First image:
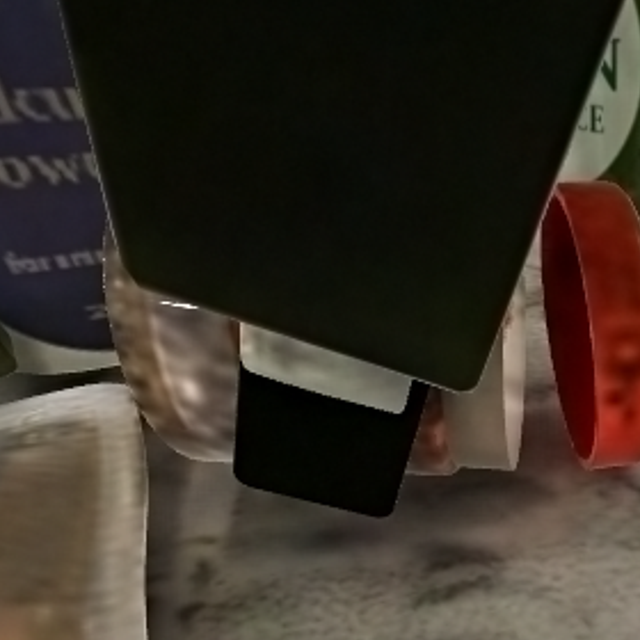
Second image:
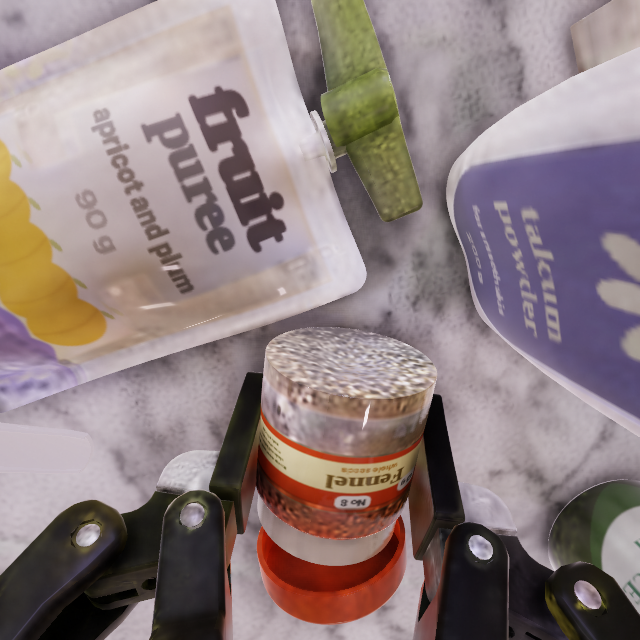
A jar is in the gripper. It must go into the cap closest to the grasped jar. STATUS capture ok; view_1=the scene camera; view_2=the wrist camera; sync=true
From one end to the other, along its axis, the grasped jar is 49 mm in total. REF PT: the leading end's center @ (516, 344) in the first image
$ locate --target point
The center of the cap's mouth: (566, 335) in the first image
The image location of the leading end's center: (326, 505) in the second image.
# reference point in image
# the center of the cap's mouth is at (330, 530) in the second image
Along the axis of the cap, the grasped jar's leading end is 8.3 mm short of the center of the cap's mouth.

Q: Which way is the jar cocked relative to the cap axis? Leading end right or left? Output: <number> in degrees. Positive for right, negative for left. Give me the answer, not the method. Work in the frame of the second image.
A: -14

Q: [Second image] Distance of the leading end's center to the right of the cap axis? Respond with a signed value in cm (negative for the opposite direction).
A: -0.01

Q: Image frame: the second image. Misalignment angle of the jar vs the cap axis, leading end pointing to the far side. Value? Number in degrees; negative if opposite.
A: 4

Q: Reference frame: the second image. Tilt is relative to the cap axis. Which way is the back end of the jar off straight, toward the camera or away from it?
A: Toward the camera, by 4°.
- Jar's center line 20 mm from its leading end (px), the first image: (386, 333)
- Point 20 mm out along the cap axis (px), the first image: (440, 346)
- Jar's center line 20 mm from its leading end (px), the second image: (335, 448)
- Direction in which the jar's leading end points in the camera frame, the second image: [-0.12, 0.94, 0.32]
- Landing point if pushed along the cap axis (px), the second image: (329, 528)
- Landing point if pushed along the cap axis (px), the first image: (567, 339)
